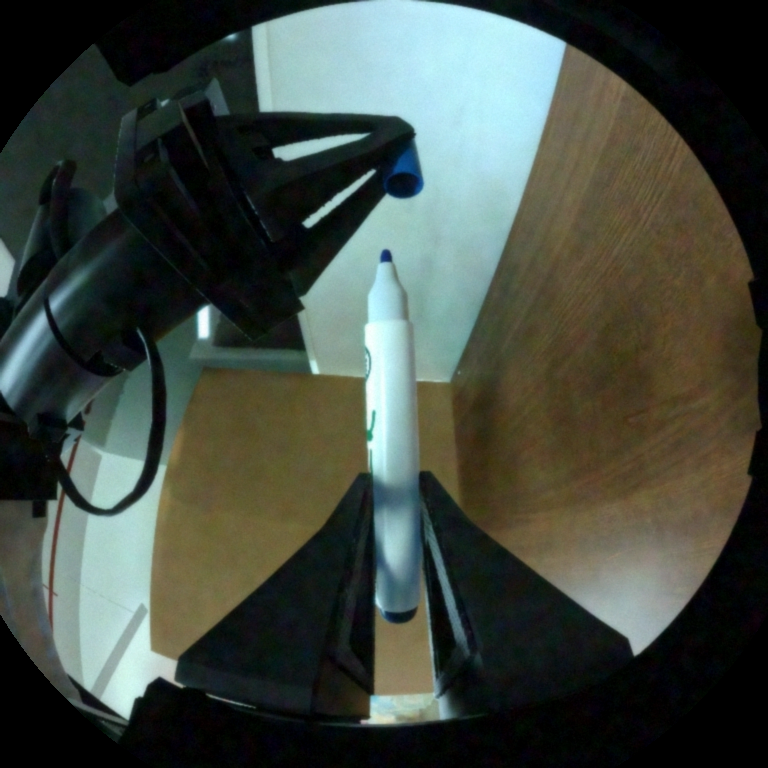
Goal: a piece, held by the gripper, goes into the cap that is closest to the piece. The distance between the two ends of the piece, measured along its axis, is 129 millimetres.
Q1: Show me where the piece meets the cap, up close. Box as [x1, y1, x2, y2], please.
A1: [260, 140, 480, 360]
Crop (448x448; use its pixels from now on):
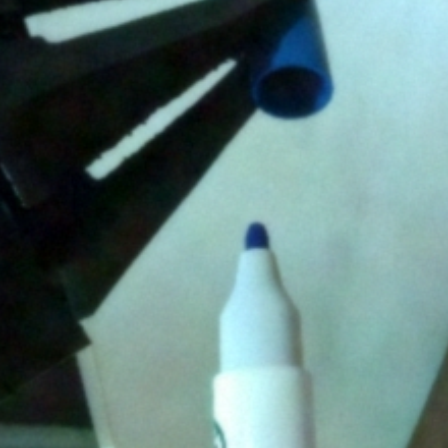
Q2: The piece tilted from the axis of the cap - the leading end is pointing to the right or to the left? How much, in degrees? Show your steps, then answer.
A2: Leading end at (256, 222)
30 mm back along its center line: (263, 393)
If it were straight, that would be at (263, 385)
The difference has a component of 1.5 px to the left
At about 6.59 px/mm, that's 1.5 / 6.59 = 0.2 mm
Its tail end leans asin(0.2 / 30) = 0° that way
Answer: 0°
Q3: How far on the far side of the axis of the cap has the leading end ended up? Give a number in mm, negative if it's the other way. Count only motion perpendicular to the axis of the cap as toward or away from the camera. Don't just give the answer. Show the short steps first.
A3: Leading end at (256, 222), cap at (292, 92)
Gap along the axis ≈ 28.3 mm
Pushed straight in, it lands at (251, 109)
Its miss has a component of 14.5 px further from the camera
Scale that way ≈ 3.67 px/mm
Offset = 14.5 / 3.67 = 4.0 mm
Answer: 4.0
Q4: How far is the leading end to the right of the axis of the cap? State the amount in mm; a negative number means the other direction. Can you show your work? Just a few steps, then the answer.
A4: Leading end at (256, 222), cap at (292, 92)
Gap along the axis ≈ 28.3 mm
Pushed straight in, it lands at (251, 109)
Its miss has a component of 42.8 px to the left
Scale that way ≈ 5.33 px/mm
Offset = 42.8 / 5.33 = 8.0 mm
Answer: -8.0
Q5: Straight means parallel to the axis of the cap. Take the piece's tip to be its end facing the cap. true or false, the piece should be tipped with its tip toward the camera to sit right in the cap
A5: false
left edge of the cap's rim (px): (256, 94)
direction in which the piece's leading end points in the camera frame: [-0.03, -1.00, 0.07]
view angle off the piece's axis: 61°
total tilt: 7°
